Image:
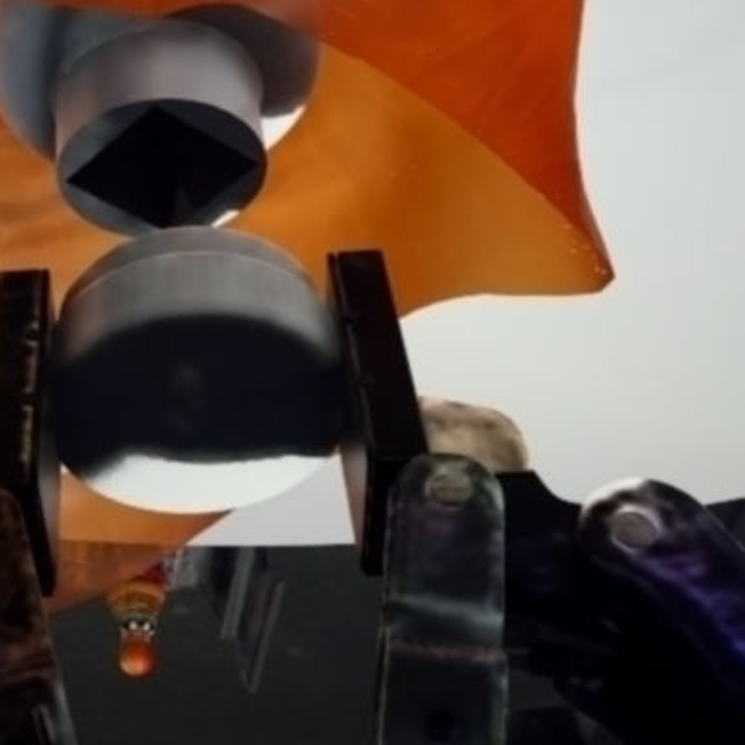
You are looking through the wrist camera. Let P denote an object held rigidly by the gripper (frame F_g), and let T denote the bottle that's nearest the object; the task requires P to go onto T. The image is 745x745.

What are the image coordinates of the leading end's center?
(190,325)
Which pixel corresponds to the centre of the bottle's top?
(162,172)
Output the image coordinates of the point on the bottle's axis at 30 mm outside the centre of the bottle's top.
(174,337)
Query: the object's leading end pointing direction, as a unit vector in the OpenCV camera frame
[-0.05, -0.62, 0.78]
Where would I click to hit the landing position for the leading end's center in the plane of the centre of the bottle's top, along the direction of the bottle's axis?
(178,172)
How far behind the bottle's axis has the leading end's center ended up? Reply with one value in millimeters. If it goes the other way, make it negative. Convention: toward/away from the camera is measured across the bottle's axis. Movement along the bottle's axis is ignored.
0.3
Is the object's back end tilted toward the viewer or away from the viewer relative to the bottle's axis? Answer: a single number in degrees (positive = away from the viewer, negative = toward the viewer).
-9
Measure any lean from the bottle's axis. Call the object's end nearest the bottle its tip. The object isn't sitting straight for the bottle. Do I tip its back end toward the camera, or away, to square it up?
Away
